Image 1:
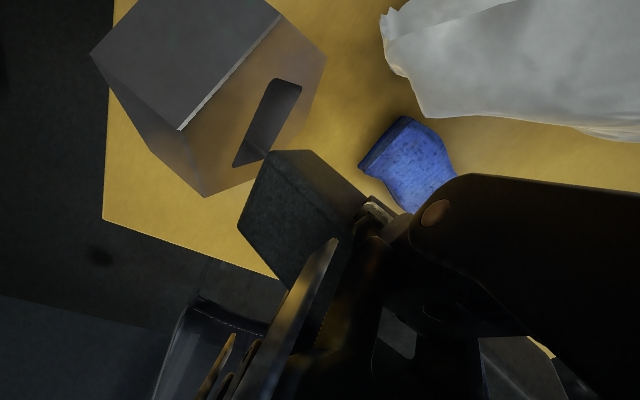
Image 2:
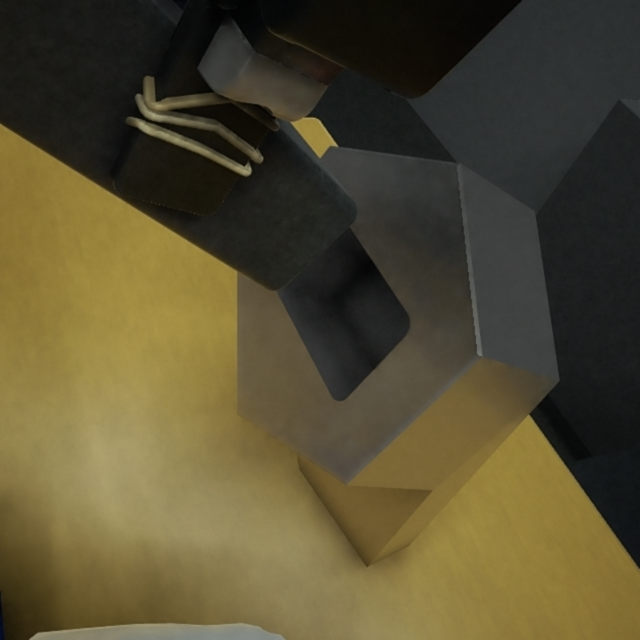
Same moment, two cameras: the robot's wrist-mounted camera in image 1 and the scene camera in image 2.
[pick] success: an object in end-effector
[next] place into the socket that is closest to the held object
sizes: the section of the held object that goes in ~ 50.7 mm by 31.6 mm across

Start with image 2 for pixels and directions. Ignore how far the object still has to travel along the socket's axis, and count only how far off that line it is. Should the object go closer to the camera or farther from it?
Closer
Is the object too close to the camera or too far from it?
Too far
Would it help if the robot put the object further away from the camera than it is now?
No
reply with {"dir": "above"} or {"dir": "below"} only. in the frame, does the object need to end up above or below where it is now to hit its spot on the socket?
{"dir": "below"}
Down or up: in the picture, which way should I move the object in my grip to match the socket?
down
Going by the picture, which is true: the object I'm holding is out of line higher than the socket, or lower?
higher
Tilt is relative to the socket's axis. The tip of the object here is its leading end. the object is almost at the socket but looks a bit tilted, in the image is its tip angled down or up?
its tip is angled down.
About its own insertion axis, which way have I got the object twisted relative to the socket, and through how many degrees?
Counterclockwise, through 2 degrees.
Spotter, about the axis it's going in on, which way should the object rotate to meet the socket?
Clockwise
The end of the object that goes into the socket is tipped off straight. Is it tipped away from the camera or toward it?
away
